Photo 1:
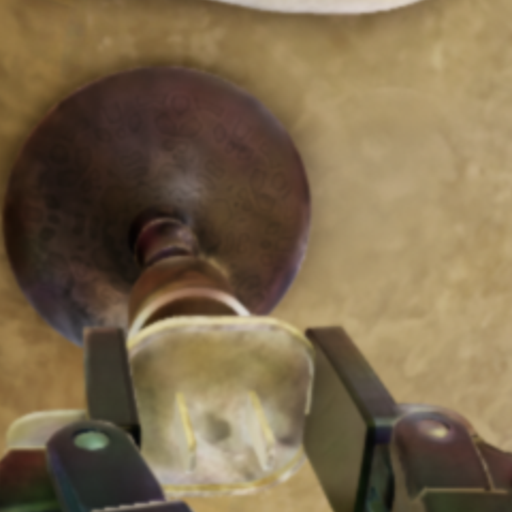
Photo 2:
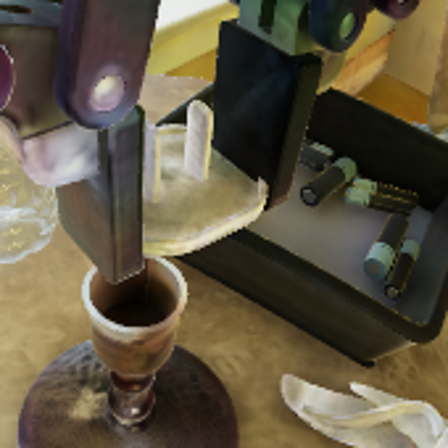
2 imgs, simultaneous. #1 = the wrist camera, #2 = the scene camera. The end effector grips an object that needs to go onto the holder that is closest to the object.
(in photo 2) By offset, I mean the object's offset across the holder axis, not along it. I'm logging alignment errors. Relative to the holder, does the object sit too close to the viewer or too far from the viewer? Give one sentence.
It sits too close to the viewer.
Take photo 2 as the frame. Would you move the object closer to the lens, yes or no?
No
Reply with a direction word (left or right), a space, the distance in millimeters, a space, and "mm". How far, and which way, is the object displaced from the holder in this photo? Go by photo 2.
right 7.2 mm
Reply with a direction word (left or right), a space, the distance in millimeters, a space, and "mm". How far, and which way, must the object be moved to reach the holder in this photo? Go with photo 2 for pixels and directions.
left 7.2 mm
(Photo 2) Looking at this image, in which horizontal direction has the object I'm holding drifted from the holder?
To the right.
